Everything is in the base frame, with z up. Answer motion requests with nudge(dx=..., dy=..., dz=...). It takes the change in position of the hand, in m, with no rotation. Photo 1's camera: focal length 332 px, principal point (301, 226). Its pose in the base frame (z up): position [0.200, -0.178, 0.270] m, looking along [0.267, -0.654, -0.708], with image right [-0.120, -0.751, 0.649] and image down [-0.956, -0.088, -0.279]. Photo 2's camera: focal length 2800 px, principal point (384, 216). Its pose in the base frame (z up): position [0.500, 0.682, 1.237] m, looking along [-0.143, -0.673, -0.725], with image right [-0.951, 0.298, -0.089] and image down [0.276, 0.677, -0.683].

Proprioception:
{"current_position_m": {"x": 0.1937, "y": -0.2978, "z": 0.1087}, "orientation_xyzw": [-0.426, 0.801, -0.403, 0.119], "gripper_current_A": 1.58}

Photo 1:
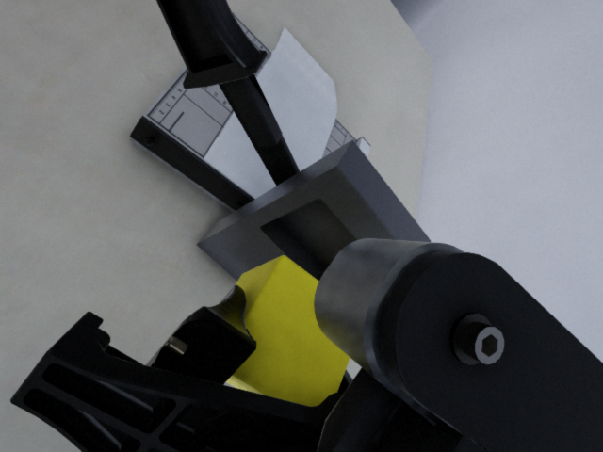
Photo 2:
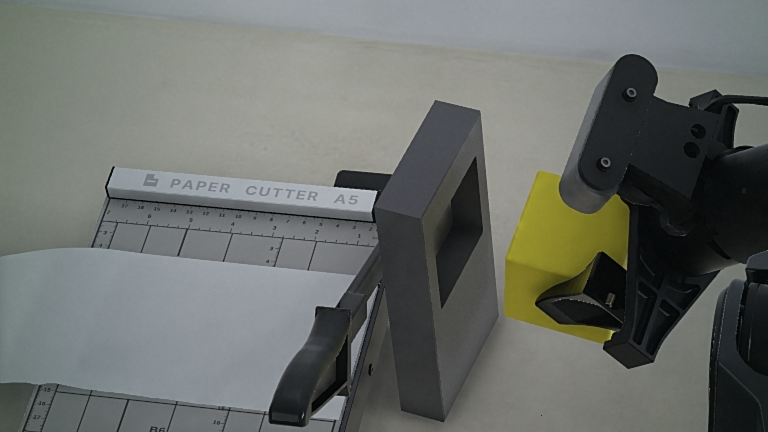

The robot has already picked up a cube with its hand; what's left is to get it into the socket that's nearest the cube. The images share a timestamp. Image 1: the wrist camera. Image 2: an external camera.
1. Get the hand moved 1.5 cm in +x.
nudge(dx=0.0150, dy=0.0000, dz=0.0000)
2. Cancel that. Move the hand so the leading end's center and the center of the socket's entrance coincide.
nudge(dx=0.0293, dy=-0.0180, dz=0.0021)
